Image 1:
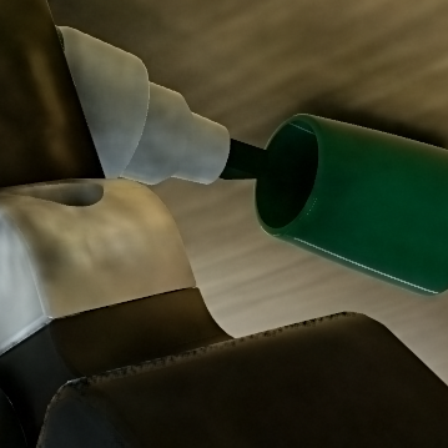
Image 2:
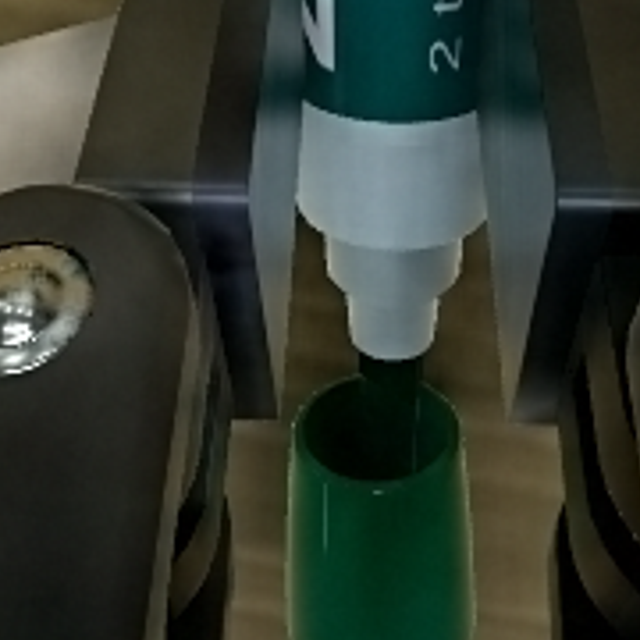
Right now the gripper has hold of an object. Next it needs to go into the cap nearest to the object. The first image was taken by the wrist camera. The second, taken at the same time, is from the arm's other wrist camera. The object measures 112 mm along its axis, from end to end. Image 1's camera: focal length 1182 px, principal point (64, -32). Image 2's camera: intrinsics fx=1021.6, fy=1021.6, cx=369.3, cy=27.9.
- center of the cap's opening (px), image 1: (286, 173)
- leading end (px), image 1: (260, 167)
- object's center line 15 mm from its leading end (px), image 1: (151, 131)
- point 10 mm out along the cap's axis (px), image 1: (216, 150)
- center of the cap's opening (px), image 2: (376, 425)
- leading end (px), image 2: (402, 391)
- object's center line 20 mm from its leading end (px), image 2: (406, 192)
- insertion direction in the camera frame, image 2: [0.02, 0.94, 0.33]
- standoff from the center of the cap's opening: 5.3 mm
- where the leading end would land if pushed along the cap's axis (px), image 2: (402, 439)
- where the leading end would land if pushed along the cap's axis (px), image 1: (297, 179)

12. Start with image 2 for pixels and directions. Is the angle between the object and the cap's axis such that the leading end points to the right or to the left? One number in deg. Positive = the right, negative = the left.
-1.5

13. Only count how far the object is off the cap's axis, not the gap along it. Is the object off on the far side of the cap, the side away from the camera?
No

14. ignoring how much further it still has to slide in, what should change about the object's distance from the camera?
make it farther

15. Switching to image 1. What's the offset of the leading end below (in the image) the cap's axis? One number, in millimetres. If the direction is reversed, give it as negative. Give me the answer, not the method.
0.2
